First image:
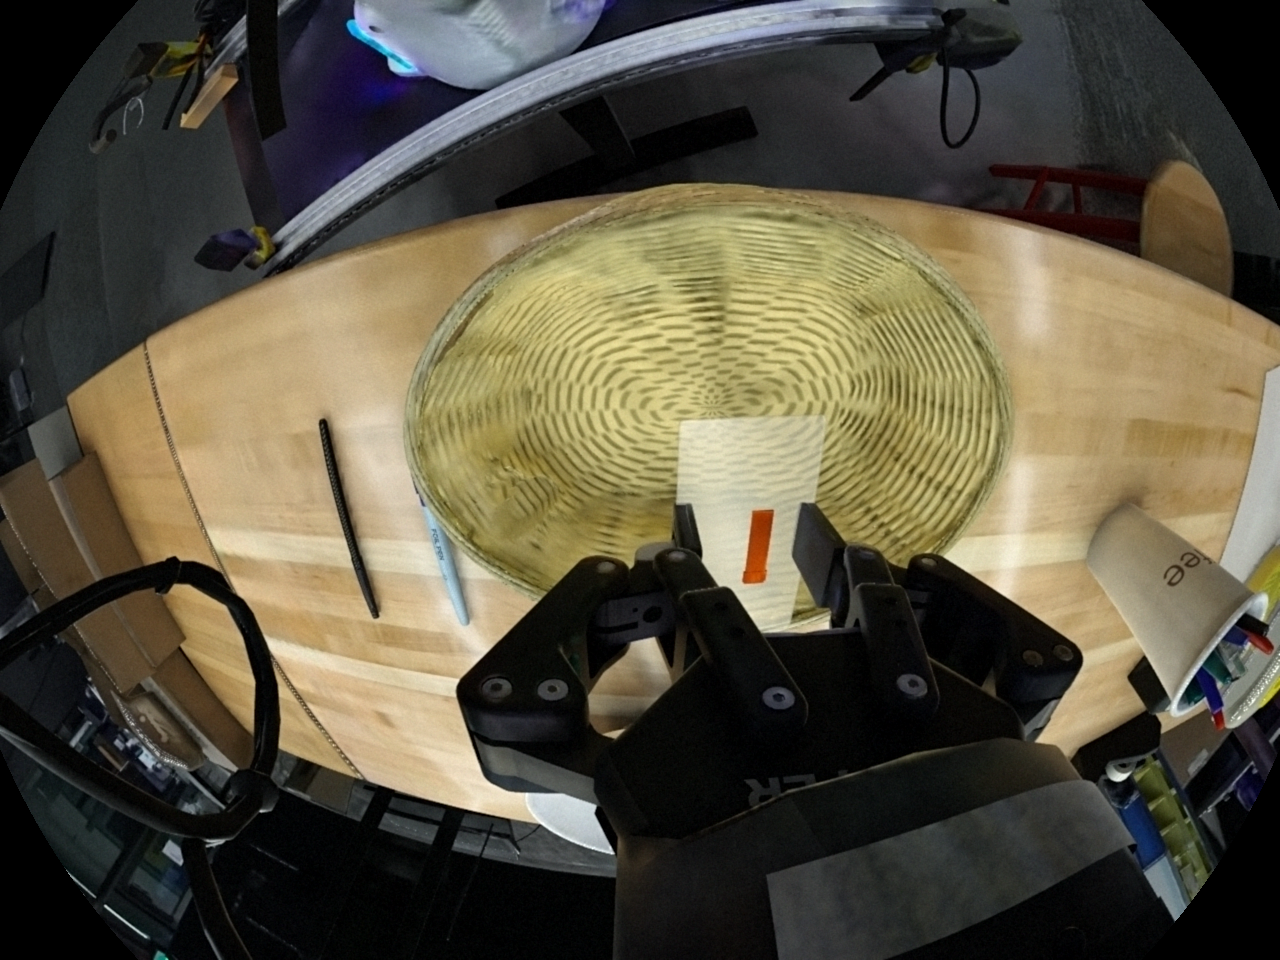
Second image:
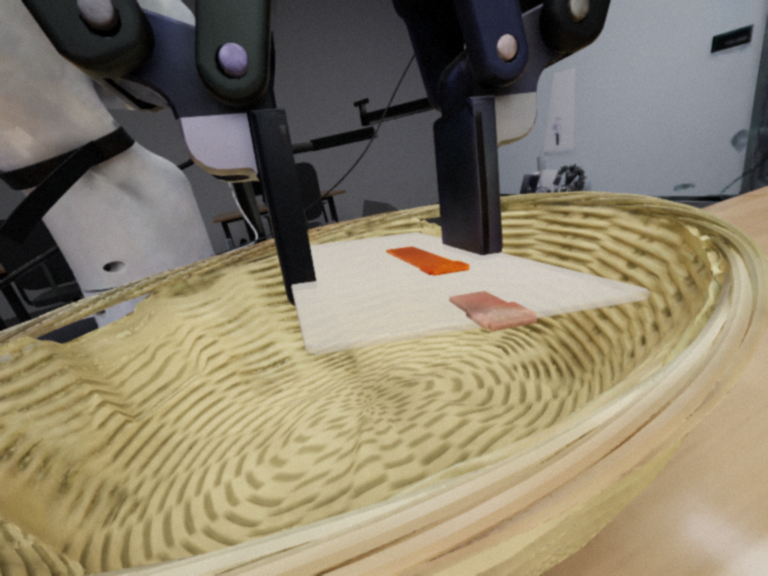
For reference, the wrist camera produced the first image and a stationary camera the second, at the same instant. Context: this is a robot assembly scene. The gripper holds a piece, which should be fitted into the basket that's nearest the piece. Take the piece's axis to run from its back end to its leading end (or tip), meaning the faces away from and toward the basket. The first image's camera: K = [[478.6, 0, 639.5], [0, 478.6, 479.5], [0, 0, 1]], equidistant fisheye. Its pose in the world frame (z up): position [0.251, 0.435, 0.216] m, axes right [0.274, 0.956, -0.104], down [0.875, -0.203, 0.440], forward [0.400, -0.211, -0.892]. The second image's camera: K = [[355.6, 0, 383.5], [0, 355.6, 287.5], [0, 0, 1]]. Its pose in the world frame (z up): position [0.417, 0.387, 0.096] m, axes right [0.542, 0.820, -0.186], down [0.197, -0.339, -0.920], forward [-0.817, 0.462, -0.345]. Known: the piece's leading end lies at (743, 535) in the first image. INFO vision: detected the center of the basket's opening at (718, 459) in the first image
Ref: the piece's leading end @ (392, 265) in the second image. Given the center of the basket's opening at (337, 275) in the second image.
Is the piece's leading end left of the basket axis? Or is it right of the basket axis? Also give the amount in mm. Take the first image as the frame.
5.2 mm right
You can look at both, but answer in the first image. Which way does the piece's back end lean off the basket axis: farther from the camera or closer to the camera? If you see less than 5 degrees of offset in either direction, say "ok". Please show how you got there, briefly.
If it were straight, the piece would be seen about 33° from end-on
It's seen about 33° from end-on
Its back end leans 33 - 33 = 0°
Answer: ok
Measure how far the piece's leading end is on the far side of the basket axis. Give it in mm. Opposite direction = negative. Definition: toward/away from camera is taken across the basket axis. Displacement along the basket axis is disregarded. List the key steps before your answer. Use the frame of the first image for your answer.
The first image: leading end at (743, 535), basket at (718, 459)
The second image: leading end at (392, 265), basket at (337, 275)
Let g be the gap along the axis, d the offset away from the first image's camera, and s the offset to the right in the first image
s ≈ 5.2 mm
In the first image it looks 28.2 mm out along the axis: 0.4 g + 0.91 d - 0.04 s = 28.2
In the second image it looks -0.8 mm out along the axis: 0.96 g - 0.27 d + 0.09 s = -0.8
Solving: g = 6.6 mm, d = 28.3 mm
Answer: 28.3
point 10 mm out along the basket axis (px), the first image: (719, 471)
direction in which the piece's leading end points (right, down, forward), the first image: [-0.02, -0.40, 0.92]
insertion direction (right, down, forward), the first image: [0.10, -0.44, 0.89]
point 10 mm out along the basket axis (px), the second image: (329, 244)
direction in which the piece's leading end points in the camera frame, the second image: [0.08, 0.96, 0.27]
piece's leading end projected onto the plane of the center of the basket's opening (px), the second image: (397, 290)
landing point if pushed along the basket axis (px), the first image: (741, 526)
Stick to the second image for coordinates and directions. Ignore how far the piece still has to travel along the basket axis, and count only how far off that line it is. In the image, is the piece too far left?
No
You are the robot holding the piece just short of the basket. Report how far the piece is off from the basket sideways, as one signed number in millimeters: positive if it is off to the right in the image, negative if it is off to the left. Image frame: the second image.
+15.4 mm
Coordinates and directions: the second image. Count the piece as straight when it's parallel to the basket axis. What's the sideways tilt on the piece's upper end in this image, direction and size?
Right, 7°
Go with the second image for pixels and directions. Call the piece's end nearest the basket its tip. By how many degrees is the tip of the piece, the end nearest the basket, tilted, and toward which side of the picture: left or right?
7° to the left
